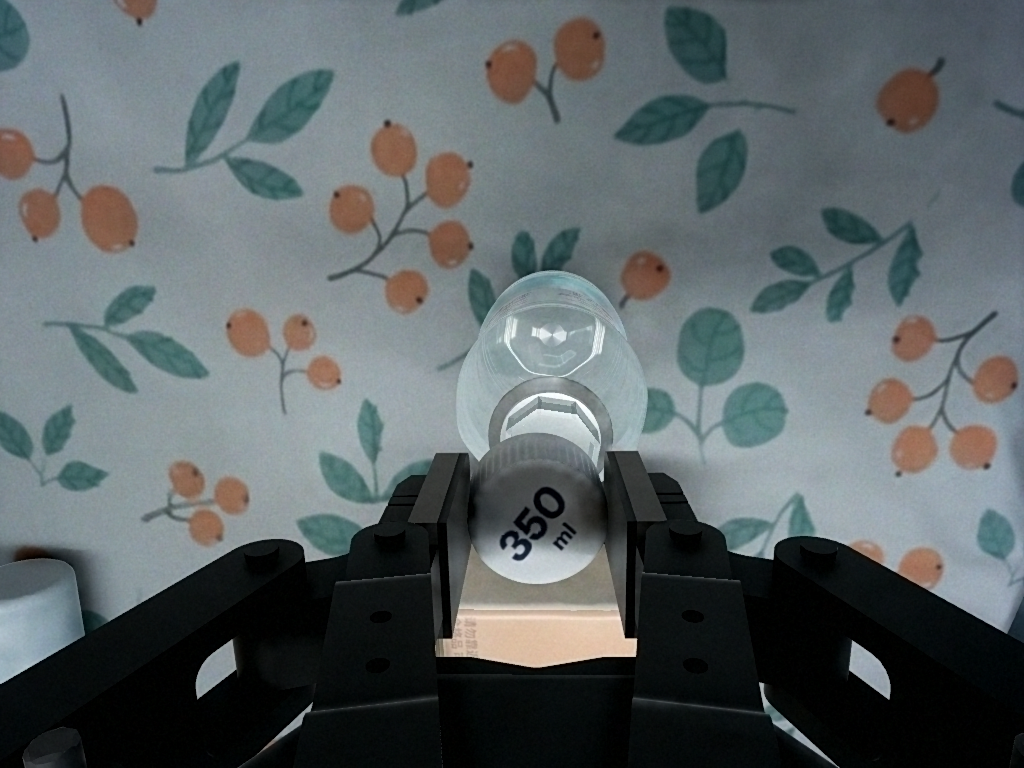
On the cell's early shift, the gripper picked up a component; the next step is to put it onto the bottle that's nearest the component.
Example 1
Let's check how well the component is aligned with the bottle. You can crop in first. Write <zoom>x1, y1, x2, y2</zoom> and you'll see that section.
<zoom>420, 370, 680, 630</zoom>
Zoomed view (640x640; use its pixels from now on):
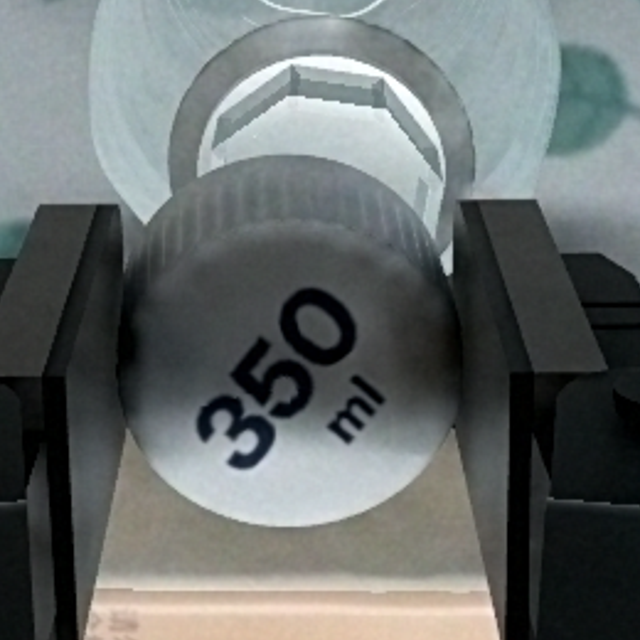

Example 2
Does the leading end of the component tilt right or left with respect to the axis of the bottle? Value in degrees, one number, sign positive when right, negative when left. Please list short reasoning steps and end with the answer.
Leading end at [283, 302]
10 mm back along its center line: [289, 357]
If it were straight, that would be at [280, 348]
The difference has a component of 9.4 px right
At about 11.67 px/mm, that's 9.4 / 11.67 = 0.8 mm
Its back end leans asin(0.8 / 10) = 5° that way, so its leading end points left
So: -5

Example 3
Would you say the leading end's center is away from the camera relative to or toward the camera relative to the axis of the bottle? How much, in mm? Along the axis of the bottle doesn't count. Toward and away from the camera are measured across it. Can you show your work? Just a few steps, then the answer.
Leading end at [283, 302], bottle at [320, 212]
Gap along the axis ≈ 13.1 mm
Pushed straight on, it lands at [287, 250]
Its miss has a component of 38.7 px away from the camera
Scale that way ≈ 9.61 px/mm
Offset = 38.7 / 9.61 = 4.0 mm
So: Away, 4.0 mm

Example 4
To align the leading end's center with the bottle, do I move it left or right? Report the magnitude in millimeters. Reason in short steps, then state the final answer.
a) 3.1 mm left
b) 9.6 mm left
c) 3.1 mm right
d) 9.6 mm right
Leading end at [283, 302], bottle at [320, 212]
Gap along the axis ≈ 13.1 mm
Pushed straight on, it lands at [287, 250]
Its miss has a component of 31.6 px left
Scale that way ≈ 10.24 px/mm
Offset = 31.6 / 10.24 = 3.1 mm
So: c

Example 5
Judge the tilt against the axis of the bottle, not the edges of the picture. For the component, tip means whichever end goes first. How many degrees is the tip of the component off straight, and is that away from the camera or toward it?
4°, toward the camera

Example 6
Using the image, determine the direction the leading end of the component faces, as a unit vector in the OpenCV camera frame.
[-0.02, -0.32, 0.95]
